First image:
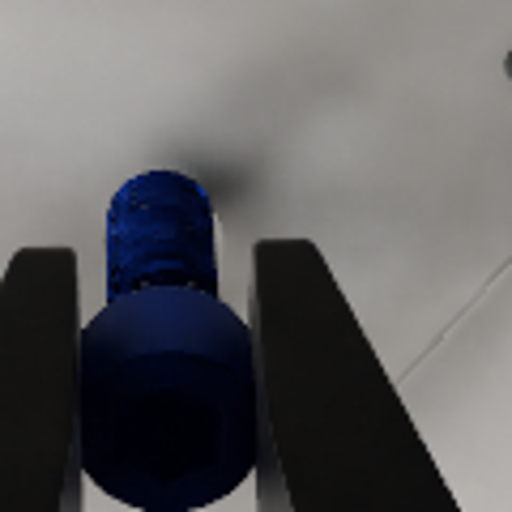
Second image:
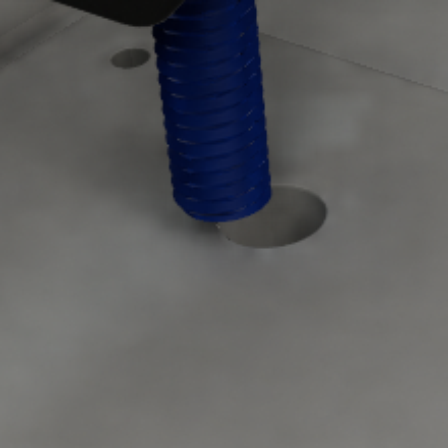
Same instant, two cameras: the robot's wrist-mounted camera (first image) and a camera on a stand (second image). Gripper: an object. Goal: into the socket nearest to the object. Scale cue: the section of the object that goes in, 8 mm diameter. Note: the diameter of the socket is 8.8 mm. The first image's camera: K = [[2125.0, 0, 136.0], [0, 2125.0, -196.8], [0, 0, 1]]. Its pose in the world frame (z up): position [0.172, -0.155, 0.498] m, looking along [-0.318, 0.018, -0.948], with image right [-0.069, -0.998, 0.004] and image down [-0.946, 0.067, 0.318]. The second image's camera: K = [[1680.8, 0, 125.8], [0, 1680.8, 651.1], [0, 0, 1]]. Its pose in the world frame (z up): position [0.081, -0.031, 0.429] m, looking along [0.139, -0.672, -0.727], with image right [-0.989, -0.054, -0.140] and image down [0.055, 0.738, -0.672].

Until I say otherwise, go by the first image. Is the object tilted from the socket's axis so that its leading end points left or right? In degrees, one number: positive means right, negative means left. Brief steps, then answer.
Leading end at [159, 213]
20 mm back along its center line: [165, 361]
If it were straight, that would be at [163, 360]
The difference has a component of 2.0 px right
At about 14.69 px/mm, that's 2.0 / 14.69 = 0.1 mm
Its tail end leans asin(0.1 / 20) = 0° that way
So: 0
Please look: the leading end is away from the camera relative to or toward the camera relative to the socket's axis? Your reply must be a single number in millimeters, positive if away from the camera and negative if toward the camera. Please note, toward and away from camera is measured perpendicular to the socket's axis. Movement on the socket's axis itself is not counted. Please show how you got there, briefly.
The first image: leading end at [159, 213], socket at [164, 241]
The second image: leading end at [222, 196], socket at [271, 214]
Let g be the gap along the axis, d the offset away from the first image's camera, and s the offset to the right in the first image
s ≈ -0.3 mm
In the first image it looks -2.2 mm out along the axis: 0.5 g + 0.86 d = -2.2
In the second image it looks 1.9 mm out along the axis: 0.84 g - 0.05 d + 0.54 s = 1.9
Solving: g = 2.2 mm, d = -3.9 mm
So: -3.9
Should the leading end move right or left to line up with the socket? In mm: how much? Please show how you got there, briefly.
Leading end at [159, 213], socket at [164, 241]
Gap along the axis ≈ 2.3 mm
Pushed straight in, it lands at [159, 198]
Its miss has a component of 3.6 px left
Scale that way ≈ 12.77 px/mm
Offset = 3.6 / 12.77 = 0.3 mm
So: right, 0.3 mm
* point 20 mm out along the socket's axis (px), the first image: [168, 389]
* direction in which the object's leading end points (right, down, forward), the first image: [-0.01, -0.32, 0.95]
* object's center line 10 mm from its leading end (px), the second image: [210, 83]
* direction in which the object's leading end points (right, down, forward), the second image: [0.13, 0.68, 0.72]
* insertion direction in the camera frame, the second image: [0.14, 0.67, 0.73]
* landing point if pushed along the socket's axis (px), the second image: [225, 219]
